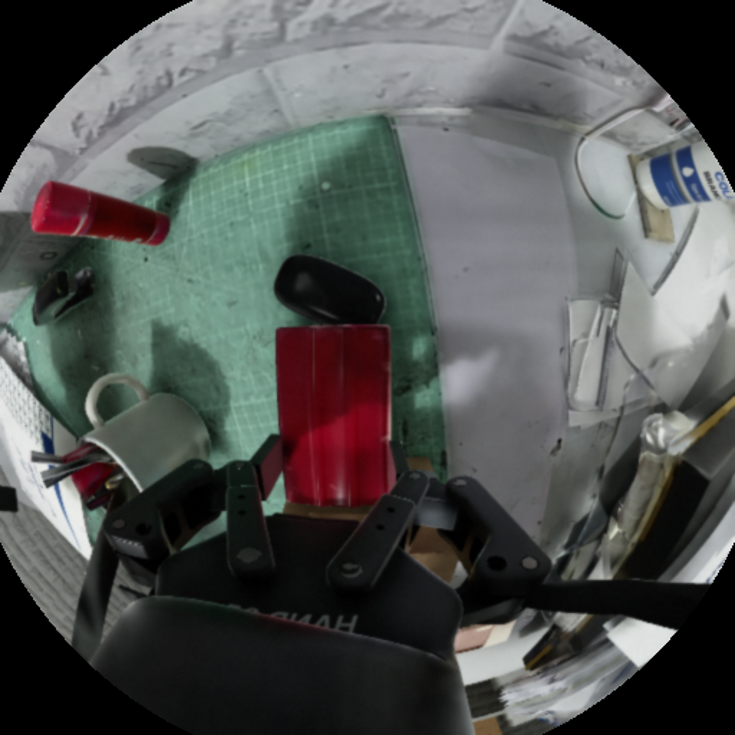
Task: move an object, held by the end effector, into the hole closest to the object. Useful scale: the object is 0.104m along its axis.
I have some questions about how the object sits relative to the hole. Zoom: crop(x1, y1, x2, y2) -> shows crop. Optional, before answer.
crop(110, 250, 400, 540)
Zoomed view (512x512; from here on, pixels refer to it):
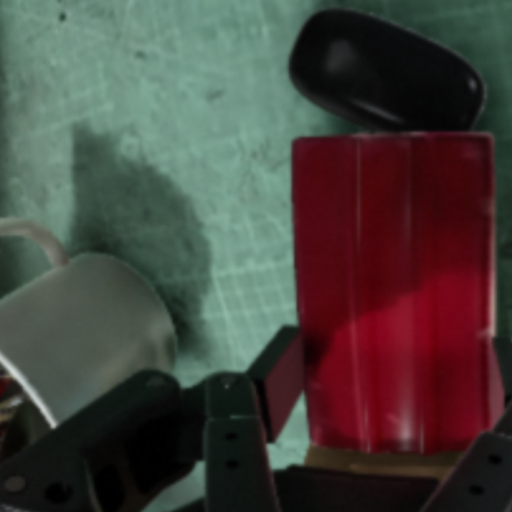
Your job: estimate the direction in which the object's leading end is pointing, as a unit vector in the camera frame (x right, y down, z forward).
[0.01, 1.00, 0.05]
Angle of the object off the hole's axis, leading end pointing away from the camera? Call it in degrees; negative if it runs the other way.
-11.5
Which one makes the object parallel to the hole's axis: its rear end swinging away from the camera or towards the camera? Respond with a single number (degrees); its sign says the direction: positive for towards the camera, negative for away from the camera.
11.5
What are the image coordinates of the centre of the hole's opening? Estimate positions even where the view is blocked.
(442, 475)
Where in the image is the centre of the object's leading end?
(399, 452)
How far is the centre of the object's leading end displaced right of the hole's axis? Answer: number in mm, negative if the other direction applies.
-14.0
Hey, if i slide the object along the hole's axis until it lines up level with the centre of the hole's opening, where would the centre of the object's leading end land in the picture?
(400, 469)
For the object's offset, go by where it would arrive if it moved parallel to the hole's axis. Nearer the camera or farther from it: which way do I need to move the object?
Nearer the camera.
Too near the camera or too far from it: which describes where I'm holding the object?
Too far from it.
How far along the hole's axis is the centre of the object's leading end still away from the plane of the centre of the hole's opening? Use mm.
8.1 mm
